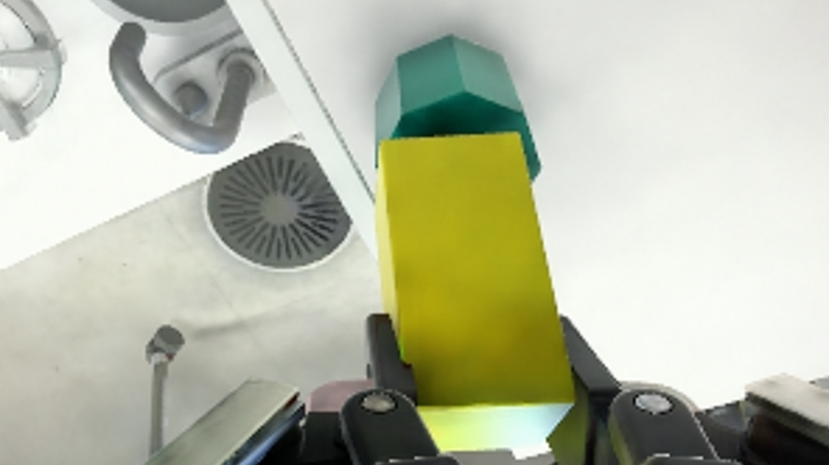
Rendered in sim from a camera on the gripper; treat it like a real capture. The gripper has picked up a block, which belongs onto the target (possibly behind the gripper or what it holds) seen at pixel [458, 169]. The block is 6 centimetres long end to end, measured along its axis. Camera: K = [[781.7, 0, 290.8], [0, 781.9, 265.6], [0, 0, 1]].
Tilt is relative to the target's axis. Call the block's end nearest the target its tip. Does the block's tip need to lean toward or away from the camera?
It needs to lean away from the camera.

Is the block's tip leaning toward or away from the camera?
It's leaning toward the camera.

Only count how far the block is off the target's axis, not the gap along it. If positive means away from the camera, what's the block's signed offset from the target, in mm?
-5.8 mm

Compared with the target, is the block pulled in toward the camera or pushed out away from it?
Pulled in

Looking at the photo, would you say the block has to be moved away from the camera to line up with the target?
Yes

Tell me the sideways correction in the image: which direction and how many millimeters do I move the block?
Right, 4.0 mm

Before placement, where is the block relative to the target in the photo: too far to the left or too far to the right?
It's too far to the left.
